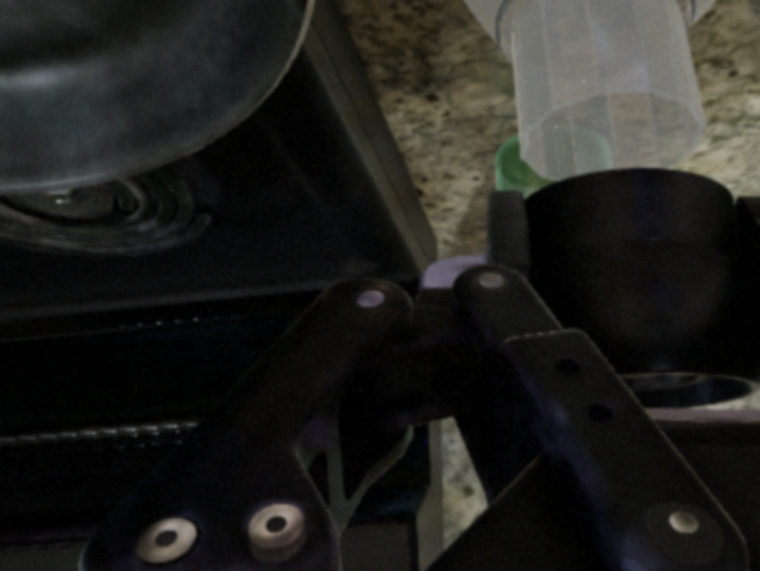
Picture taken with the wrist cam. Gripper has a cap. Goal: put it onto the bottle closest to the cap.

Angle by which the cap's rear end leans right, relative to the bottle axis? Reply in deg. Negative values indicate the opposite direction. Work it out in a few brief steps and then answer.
Leading end at (622, 212)
30 mm back along its center line: (633, 349)
If it were straight, that would be at (642, 346)
The difference has a component of 9.0 px left
At about 5.0 px/mm, that's 9.0 / 5.0 = 1.8 mm
Its rear end leans asin(1.8 / 30) = 3° that way, so its leading end points right
Answer: -3
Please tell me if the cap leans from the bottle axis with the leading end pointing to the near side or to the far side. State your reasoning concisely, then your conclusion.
If it were straight, the cap would be seen about 64° from end-on
It's seen about 68° from end-on
Its rear end leans 68 - 64 = 4° to the far side, so its leading end points to the near side
Answer: Near side
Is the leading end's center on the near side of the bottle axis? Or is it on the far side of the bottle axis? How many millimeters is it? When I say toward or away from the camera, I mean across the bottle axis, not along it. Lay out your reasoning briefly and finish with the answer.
Leading end at (622, 212), bottle at (611, 142)
Gap along the axis ≈ 15.3 mm
Pushed straight on, it lands at (613, 153)
Its miss has a component of 11.0 px to the far side
Scale that way ≈ 2.25 px/mm
Offset = 11.0 / 2.25 = 4.9 mm
Answer: 4.9 mm to the far side
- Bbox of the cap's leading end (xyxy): [515, 167, 733, 248]
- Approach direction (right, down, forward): [-0.05, -0.88, 0.48]
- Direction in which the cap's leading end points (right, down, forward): [-0.01, -0.91, 0.40]
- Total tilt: 5 degrees
